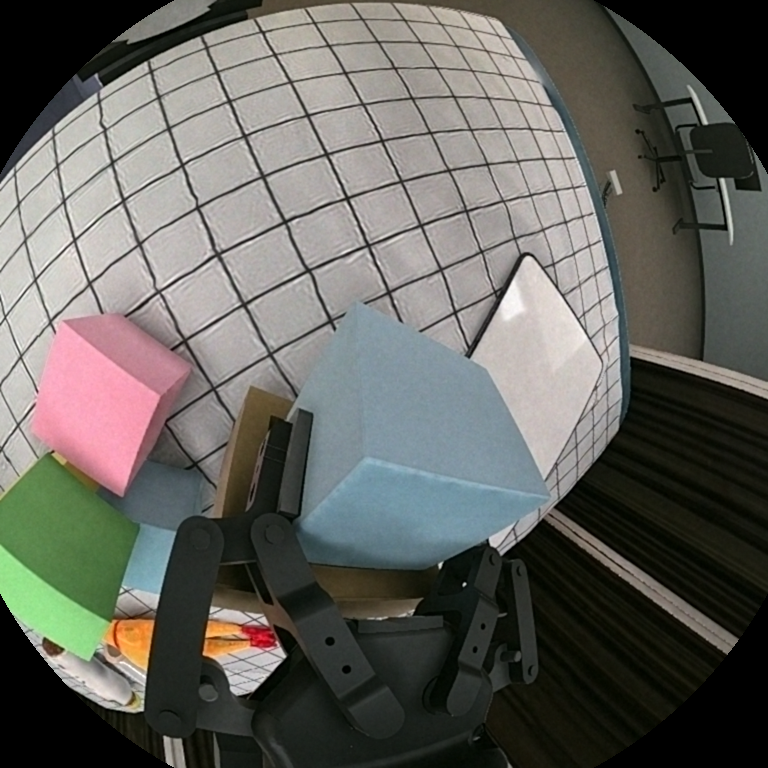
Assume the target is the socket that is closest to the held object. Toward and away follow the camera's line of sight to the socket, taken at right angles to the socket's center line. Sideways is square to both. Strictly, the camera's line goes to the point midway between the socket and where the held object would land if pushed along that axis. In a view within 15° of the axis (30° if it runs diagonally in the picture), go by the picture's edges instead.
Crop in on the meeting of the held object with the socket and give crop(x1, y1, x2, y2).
crop(170, 370, 470, 670)
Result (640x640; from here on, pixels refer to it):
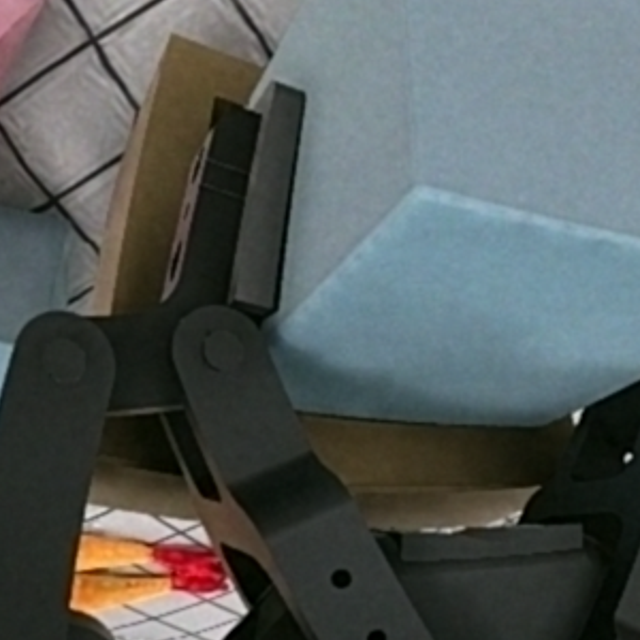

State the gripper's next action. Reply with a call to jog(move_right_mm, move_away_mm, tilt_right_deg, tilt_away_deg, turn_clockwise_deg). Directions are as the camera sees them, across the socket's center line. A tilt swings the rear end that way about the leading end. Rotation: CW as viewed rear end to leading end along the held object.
jog(-4.6, 1.1, -1, 5, -2)

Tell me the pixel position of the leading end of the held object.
(386, 267)

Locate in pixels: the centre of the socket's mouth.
(361, 263)

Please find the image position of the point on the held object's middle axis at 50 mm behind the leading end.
(522, 132)

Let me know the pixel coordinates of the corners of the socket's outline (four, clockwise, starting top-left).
(213, 94), (467, 177), (531, 427), (183, 396)

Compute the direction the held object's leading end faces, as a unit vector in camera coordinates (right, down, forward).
[-0.52, 0.68, 0.51]

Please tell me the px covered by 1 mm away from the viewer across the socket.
3.2

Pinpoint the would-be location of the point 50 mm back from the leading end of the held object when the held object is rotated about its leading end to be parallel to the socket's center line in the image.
(526, 117)

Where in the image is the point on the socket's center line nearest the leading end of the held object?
(372, 250)

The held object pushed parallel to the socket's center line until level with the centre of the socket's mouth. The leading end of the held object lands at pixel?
(374, 279)
